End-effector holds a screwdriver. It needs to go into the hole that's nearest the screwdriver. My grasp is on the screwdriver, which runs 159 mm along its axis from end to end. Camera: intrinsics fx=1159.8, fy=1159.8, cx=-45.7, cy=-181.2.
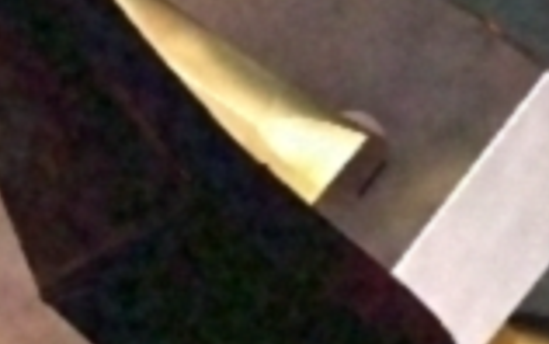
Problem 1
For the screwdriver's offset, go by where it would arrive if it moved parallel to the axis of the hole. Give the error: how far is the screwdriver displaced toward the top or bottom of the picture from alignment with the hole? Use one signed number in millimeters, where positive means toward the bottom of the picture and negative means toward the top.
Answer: +1.0 mm
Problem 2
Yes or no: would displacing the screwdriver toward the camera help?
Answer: No
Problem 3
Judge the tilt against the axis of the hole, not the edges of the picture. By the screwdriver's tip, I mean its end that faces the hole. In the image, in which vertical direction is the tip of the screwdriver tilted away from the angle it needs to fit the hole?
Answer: Down
